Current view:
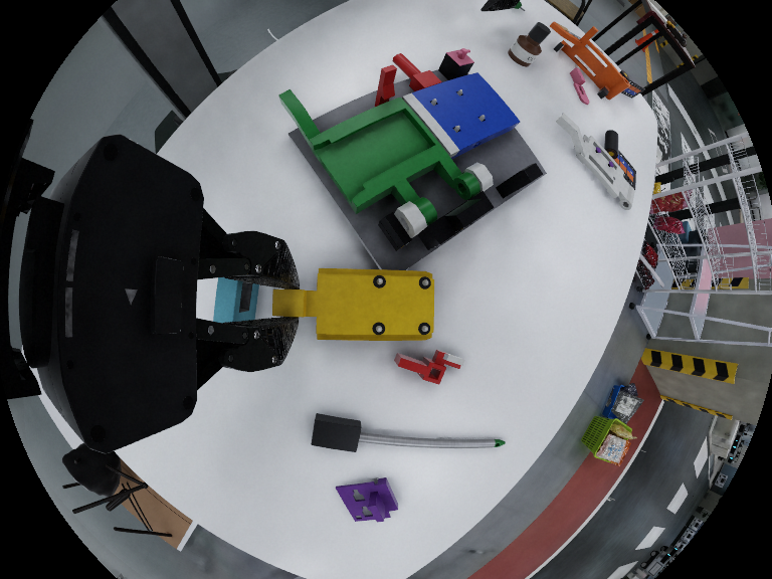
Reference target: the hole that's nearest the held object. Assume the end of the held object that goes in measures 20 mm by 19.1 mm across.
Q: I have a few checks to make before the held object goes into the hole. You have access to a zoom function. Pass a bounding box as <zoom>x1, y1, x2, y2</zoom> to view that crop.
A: <zoom>210, 220, 360, 370</zoom>
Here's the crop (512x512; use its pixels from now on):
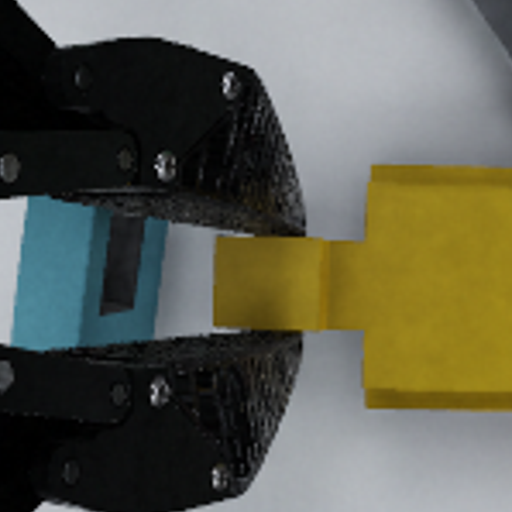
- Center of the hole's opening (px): (123,262)
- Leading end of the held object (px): (225,282)
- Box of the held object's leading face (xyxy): [212, 235, 237, 328]
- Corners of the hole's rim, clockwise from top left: (113,213), (144,216), (133,305), (101,311)
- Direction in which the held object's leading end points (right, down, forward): [-0.99, -0.02, -0.12]

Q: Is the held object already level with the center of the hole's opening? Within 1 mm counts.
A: No
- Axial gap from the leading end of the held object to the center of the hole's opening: 27 mm
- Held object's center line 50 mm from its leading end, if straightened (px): (441,316)
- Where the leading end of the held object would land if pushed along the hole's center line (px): (118,263)
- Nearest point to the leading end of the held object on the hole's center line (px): (228,280)

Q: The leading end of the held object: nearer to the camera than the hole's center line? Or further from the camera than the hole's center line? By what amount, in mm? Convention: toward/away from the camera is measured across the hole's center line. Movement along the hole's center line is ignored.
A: Unclear from this view: probably between 11 mm nearer and 1 mm nearer. A closer look or another angle would help.

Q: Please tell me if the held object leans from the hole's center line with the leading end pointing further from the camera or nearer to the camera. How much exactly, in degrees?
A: Further, 1.5°
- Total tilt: 7.5°
